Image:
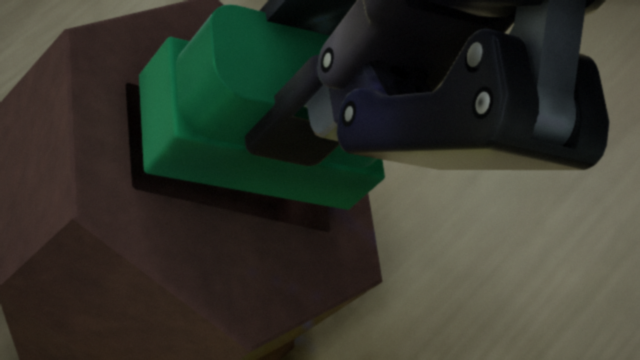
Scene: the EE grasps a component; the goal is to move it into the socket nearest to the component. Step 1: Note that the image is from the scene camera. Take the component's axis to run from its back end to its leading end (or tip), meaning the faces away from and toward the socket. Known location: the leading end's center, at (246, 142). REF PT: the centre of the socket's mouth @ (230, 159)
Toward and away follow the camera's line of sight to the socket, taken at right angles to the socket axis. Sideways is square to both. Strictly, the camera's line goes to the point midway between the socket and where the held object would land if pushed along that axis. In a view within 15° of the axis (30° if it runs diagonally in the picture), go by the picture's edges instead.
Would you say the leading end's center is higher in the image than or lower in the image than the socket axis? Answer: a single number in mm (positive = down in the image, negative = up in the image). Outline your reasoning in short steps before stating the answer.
Leading end at (246, 142), socket at (230, 159)
Gap along the axis ≈ 9.1 mm
Pushed straight in, it lands at (228, 158)
Its miss has a component of 2.2 px up in the image
Scale that way ≈ 3.59 px/mm
Offset = 2.2 / 3.59 = 0.6 mm
=> -0.6
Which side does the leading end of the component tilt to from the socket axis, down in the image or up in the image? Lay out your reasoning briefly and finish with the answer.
Leading end at (246, 142)
10 mm back along its center line: (264, 124)
If it were straight, that would be at (267, 125)
The difference has a component of 2.7 px up in the image
At about 3.72 px/mm, that's 2.7 / 3.72 = 0.7 mm
Its back end leans asin(0.7 / 10) = 4° that way, so its leading end points down in the image
=> down
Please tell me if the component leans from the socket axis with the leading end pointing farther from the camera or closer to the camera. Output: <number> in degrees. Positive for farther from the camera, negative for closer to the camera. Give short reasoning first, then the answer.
Leading end at (246, 142)
10 mm back along its center line: (264, 124)
If it were straight, that would be at (267, 125)
The difference has a component of 2.0 px closer to the camera
At about 2.5 px/mm, that's 2.0 / 2.5 = 0.8 mm
Its back end leans asin(0.8 / 10) = 5° that way, so its leading end points farther from the camera
=> 5
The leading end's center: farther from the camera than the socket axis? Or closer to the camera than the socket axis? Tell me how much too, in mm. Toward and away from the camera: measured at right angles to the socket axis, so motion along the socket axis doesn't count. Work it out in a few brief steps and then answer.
Leading end at (246, 142), socket at (230, 159)
Gap along the axis ≈ 9.1 mm
Pushed straight in, it lands at (228, 158)
Its miss has a component of 0.6 px closer to the camera
Scale that way ≈ 2.51 px/mm
Offset = 0.6 / 2.51 = 0.2 mm
=> closer, 0.2 mm
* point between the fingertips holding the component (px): (276, 102)
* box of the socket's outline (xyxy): [125, 81, 330, 233]
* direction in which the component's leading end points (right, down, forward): [-0.50, 0.47, 0.73]
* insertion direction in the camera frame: [-0.59, 0.45, 0.67]
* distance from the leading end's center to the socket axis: 0.7 mm
